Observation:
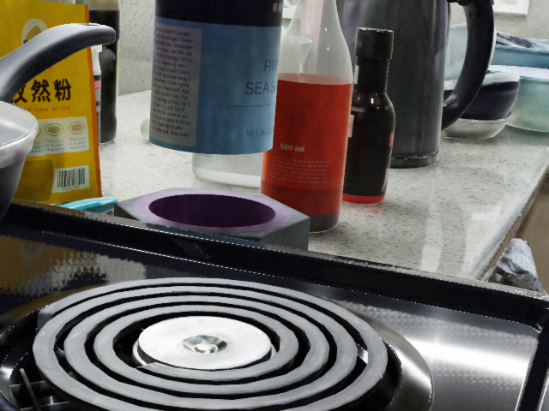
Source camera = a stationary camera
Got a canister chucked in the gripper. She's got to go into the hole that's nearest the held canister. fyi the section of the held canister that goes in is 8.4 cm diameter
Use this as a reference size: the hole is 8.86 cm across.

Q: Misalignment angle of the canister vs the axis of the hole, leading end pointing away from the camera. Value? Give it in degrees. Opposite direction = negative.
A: -1

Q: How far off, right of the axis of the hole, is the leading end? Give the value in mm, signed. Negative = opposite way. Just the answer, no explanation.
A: -3.9

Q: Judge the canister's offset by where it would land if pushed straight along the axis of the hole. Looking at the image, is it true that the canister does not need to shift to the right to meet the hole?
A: No

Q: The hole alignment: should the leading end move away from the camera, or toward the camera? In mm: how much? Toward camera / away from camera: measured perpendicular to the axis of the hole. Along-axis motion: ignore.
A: Hard to tell from this view: probably between 6.0 mm toward and 6.0 mm away. I'd look again from closer, or from another side.

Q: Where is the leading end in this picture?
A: x=210, y=142

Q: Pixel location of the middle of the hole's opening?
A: x=212, y=209

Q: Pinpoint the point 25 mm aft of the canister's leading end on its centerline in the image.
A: x=212, y=106

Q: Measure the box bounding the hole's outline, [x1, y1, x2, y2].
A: [148, 194, 275, 227]

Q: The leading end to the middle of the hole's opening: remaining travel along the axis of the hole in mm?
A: 48.2 mm

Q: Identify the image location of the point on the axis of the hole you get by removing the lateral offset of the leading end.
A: x=216, y=141

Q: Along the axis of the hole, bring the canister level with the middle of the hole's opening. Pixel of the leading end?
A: x=206, y=210

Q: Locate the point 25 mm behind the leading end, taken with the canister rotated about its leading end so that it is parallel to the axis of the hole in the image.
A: x=213, y=106

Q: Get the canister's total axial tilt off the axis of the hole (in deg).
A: 1
